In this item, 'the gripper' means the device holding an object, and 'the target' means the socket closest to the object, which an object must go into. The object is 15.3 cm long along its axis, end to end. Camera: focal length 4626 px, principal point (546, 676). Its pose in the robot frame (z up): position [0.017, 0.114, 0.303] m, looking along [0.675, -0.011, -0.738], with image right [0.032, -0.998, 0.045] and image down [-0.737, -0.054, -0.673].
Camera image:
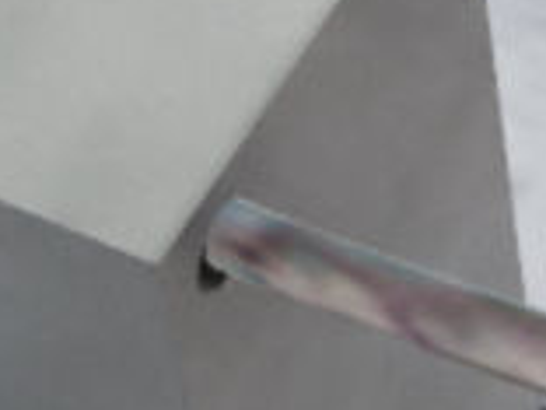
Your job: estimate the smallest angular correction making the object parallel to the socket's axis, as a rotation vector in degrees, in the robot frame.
[3, -2, 1]

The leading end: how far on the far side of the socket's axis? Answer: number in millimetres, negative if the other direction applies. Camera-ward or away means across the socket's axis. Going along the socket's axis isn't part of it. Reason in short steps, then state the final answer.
Leading end at (223, 232), socket at (220, 252)
Gap along the axis ≈ 1.3 mm
Pushed straight in, it lands at (206, 225)
Its miss has a component of 23.2 px nearer to the camera
Scale that way ≈ 5.95 px/mm
Offset = 23.2 / 5.95 = 3.9 mm
Answer: -3.9

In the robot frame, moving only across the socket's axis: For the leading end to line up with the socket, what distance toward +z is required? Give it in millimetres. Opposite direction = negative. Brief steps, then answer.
Move toward the bottom of the picture ≈ 1.3 mm, along [-0.65, 0.33, -0.68]
Move further from the camera ≈ 3.9 mm, along [0.61, -0.31, -0.73]
z: 1.3 × -0.68 + 3.9 × -0.73 = -3.7 mm
Answer: -3.7

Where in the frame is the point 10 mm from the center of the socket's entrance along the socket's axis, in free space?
(352, 306)

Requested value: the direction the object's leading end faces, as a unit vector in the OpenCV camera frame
[-0.87, -0.34, 0.34]

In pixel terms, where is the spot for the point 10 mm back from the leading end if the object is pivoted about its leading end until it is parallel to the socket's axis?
(357, 287)

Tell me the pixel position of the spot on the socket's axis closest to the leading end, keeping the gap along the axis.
(237, 259)
